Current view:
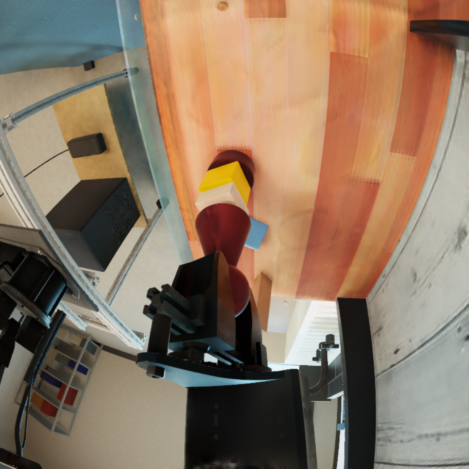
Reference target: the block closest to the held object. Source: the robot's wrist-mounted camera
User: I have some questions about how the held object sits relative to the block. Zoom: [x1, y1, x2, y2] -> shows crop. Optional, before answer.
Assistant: [170, 160, 280, 270]
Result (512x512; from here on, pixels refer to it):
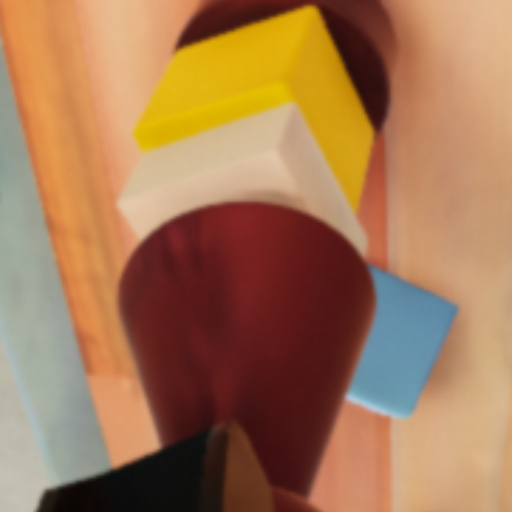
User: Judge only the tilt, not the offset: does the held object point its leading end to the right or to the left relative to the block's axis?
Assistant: Left
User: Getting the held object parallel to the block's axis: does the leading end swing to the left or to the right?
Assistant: Right
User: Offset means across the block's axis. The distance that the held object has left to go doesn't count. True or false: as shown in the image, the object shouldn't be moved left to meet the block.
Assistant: False
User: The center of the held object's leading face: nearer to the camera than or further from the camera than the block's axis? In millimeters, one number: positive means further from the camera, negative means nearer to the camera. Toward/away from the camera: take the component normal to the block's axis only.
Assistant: 5
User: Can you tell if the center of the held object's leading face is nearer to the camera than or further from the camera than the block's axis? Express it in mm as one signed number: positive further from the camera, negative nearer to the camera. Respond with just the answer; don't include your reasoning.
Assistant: 5
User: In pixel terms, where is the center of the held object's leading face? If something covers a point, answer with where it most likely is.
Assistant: [246, 300]
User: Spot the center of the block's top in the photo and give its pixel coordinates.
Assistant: [236, 250]
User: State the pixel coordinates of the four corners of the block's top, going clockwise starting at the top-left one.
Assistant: [112, 203], [278, 149], [359, 297], [202, 336]
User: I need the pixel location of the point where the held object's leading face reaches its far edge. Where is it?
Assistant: [218, 387]
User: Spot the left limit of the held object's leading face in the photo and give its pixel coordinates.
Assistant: [120, 275]
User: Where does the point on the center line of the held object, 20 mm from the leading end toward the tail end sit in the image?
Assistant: [244, 397]
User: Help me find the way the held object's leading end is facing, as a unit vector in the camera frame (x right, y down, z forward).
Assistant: [-0.02, -0.70, 0.71]
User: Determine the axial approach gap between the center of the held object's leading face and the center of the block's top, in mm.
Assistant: 5 mm
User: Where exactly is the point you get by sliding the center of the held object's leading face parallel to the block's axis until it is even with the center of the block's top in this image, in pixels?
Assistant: [252, 281]
